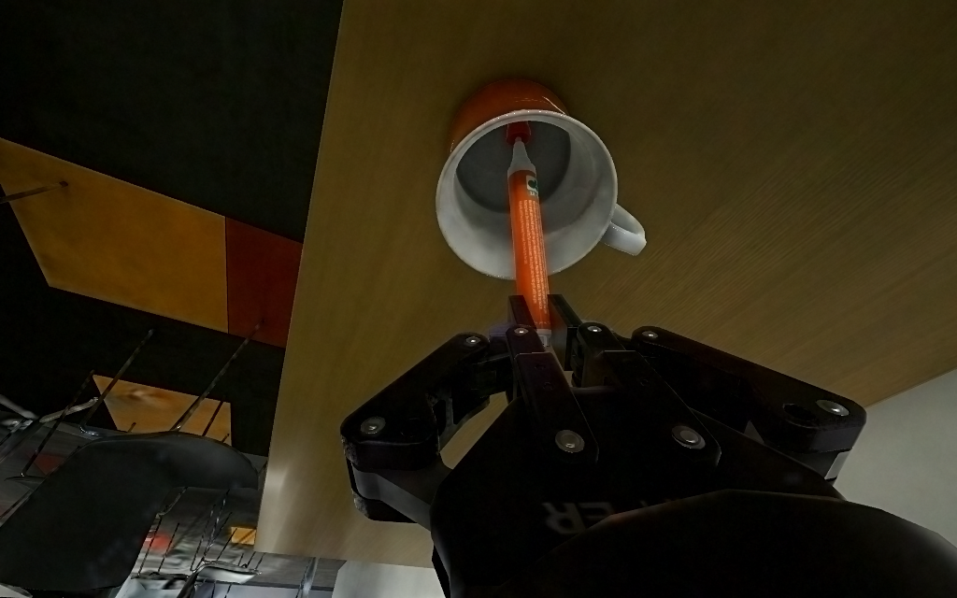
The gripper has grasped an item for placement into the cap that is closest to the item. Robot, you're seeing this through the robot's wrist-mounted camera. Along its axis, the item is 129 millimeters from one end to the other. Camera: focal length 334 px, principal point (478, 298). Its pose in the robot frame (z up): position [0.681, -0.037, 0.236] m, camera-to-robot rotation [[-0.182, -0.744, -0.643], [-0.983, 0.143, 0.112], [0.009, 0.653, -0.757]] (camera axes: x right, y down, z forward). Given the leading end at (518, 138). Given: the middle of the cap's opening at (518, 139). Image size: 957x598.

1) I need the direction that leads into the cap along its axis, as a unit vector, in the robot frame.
[0.64, -0.09, -0.76]

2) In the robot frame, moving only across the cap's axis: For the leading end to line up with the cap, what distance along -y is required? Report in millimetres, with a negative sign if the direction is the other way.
0

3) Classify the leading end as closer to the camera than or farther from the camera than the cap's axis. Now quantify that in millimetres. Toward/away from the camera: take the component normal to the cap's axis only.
Closer, 2 mm

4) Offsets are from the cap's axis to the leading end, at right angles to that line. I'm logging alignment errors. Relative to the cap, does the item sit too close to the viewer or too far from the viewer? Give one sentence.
It sits too close to the viewer.

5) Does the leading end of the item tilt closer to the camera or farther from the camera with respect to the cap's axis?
Farther

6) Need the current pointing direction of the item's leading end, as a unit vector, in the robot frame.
[0.50, -0.06, -0.86]

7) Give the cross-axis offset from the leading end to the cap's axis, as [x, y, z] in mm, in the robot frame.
[-1.8, -0.3, -1.5]
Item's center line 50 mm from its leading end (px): (524, 208)
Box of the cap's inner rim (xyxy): [508, 132, 529, 145]
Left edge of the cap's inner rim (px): (508, 140)
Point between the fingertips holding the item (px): (534, 312)
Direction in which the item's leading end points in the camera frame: [-0.04, -0.95, 0.32]

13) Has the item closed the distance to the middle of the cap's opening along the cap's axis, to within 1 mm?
Yes
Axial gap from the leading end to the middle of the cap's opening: 1 mm
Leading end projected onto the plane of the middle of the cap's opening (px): (518, 136)
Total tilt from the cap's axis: 10°
